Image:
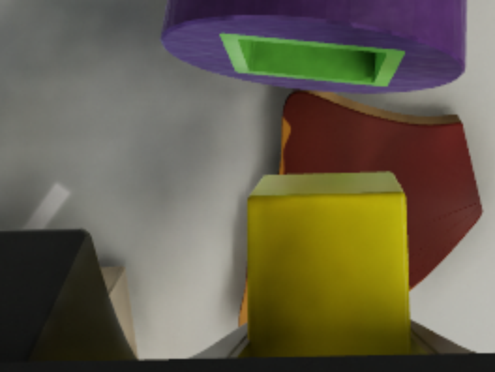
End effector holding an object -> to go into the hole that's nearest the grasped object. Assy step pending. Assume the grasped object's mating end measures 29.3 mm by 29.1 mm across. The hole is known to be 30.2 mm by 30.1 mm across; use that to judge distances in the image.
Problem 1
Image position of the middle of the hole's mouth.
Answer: (311,62)
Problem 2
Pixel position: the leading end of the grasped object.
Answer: (326,182)
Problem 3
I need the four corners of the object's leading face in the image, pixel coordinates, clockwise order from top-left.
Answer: (262,174), (393,171), (405,192), (246,196)
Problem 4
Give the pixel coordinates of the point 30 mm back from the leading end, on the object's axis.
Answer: (331,342)
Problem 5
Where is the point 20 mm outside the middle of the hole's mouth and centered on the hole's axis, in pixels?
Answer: (302,156)
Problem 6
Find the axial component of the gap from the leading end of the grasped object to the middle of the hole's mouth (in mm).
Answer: 25.2 mm
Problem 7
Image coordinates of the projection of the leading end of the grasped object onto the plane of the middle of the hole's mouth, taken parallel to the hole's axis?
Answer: (337,59)
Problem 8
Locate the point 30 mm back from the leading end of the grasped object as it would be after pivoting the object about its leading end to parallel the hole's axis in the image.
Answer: (312,349)
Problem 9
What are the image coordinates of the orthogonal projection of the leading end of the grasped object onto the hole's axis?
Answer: (300,181)
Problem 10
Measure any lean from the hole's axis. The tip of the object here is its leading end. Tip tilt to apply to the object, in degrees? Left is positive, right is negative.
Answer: -7°
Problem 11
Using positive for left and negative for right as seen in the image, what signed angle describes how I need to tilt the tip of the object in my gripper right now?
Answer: -7°
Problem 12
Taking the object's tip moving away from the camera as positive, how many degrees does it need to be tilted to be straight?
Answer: 12°
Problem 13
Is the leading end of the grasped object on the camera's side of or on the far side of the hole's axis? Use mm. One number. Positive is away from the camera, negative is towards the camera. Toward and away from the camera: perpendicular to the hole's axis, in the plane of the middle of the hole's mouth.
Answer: -5.1
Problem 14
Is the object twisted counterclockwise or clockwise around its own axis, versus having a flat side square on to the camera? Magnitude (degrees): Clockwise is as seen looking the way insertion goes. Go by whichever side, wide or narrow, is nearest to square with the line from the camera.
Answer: counterclockwise, 1°
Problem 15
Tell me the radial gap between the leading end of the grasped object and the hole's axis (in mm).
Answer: 7.5 mm
